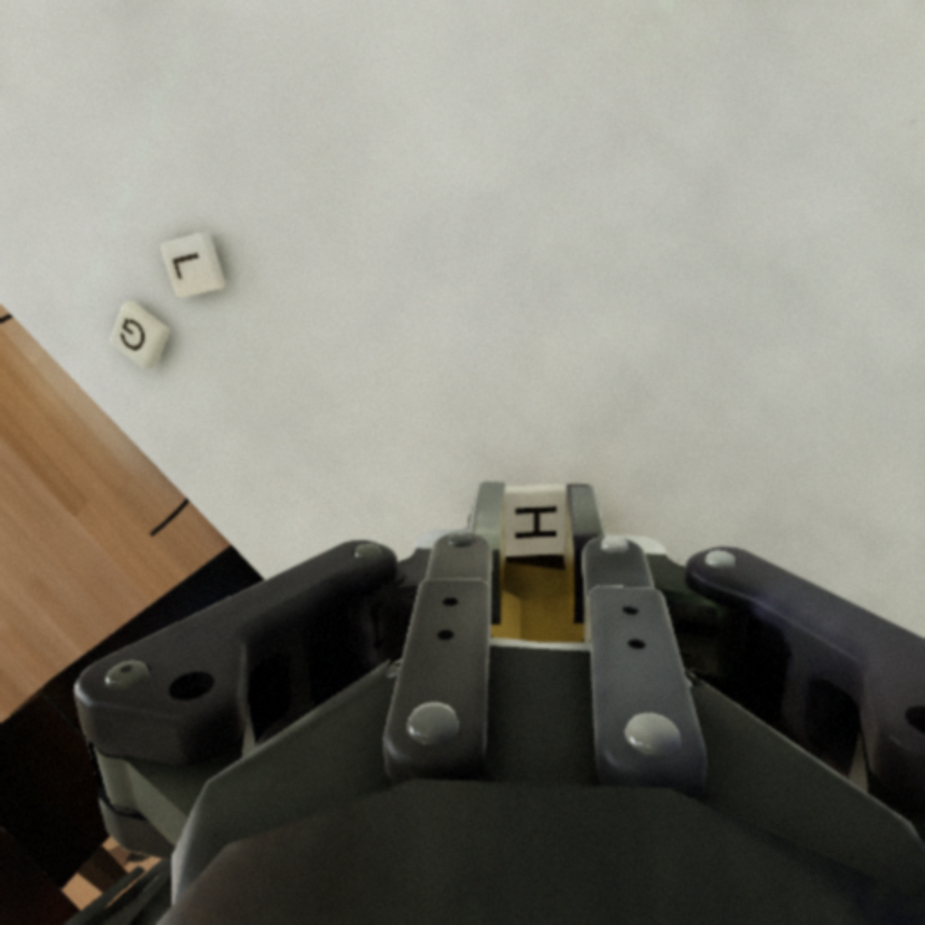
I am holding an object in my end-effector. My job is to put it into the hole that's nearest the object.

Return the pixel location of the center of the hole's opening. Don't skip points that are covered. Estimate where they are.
(537, 559)
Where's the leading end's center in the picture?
(535, 552)
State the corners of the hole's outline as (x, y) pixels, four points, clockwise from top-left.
(502, 548), (579, 558), (575, 570), (496, 560)
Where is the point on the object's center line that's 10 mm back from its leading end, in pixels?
(535, 518)
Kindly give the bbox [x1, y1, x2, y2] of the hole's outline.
[496, 548, 579, 570]
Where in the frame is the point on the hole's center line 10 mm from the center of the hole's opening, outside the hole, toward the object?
(538, 525)
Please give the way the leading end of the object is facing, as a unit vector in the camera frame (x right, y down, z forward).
[0.03, 0.94, 0.34]
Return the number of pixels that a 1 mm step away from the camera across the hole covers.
1.8
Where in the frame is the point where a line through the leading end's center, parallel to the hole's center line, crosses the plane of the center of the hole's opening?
(535, 553)
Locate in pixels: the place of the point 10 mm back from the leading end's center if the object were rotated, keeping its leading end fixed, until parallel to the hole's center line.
(536, 518)
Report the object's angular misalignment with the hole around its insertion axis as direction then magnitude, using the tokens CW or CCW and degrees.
CCW 20
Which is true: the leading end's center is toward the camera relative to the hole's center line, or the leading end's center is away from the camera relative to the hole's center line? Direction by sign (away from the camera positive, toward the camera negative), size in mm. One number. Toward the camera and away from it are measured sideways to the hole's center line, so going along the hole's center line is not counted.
3
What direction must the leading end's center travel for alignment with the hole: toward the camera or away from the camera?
toward
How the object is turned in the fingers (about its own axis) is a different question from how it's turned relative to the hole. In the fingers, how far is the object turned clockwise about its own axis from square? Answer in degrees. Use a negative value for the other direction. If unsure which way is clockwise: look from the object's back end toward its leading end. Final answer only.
-8
